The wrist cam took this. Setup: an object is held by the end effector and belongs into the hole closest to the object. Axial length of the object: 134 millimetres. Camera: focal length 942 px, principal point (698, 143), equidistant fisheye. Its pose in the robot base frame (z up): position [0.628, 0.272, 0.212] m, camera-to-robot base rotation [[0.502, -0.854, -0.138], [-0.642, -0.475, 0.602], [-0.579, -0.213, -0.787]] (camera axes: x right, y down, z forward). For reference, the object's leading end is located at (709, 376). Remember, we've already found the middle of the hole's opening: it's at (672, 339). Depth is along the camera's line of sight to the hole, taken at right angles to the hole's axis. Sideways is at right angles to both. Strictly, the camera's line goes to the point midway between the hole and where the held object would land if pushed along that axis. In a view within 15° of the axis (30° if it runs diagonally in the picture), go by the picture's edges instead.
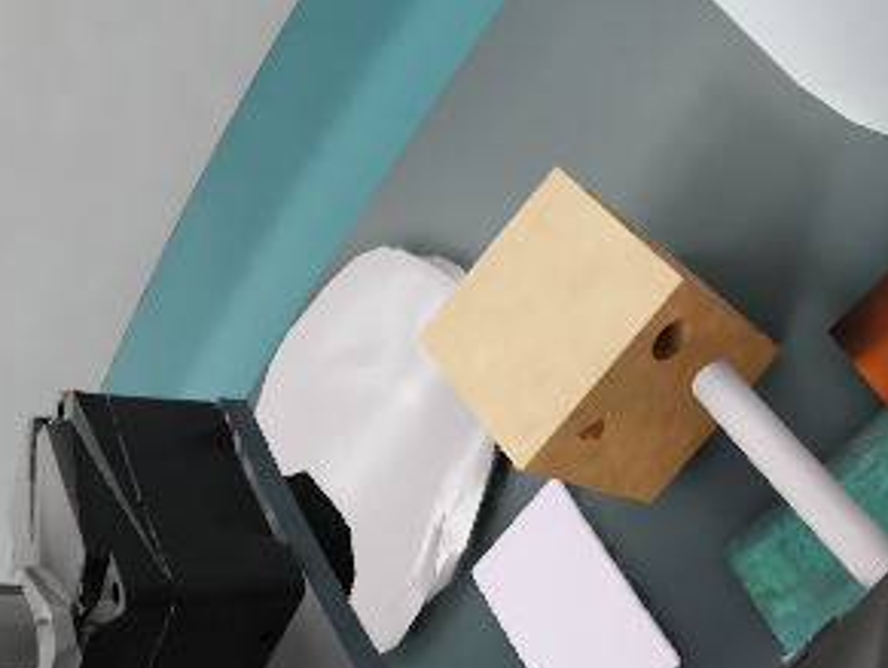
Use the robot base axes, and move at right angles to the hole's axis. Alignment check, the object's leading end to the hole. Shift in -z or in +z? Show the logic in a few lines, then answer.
Move down in the image ≈ -0.4 mm, along [-0.93, 0.00, 0.38]
Move away from the camera ≈ -8.3 mm, along [-0.38, 0.00, -0.93]
z: -0.4 × 0.38 + -8.3 × -0.93 = 7.6 mm
Answer: +z
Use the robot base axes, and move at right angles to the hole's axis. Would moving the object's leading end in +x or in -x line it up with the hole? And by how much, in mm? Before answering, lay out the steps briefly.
Move down in the image ≈ -0.4 mm, along [-0.93, 0.00, 0.38]
Move away from the camera ≈ -8.3 mm, along [-0.38, 0.00, -0.93]
x: -0.4 × -0.93 + -8.3 × -0.38 = 3.5 mm
Answer: 3.5 mm +x
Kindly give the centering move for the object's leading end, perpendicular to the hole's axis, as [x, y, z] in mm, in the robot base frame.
[3.5, 0.0, 7.6]
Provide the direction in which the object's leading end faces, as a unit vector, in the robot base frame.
[0.07, 1.00, -0.07]
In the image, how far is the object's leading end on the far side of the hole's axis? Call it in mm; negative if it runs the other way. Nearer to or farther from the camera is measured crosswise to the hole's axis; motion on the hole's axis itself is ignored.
8.3
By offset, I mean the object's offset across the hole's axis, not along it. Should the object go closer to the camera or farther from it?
Closer
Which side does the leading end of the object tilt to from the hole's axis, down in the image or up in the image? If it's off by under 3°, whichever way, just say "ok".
Up
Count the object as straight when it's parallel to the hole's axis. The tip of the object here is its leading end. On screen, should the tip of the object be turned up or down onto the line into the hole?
down
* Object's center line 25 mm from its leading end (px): (779, 455)
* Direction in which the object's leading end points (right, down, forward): [-0.56, -0.51, 0.64]
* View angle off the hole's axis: 59°
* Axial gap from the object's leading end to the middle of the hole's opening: 8.3 mm
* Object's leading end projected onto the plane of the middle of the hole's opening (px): (684, 353)
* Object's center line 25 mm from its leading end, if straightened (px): (788, 448)
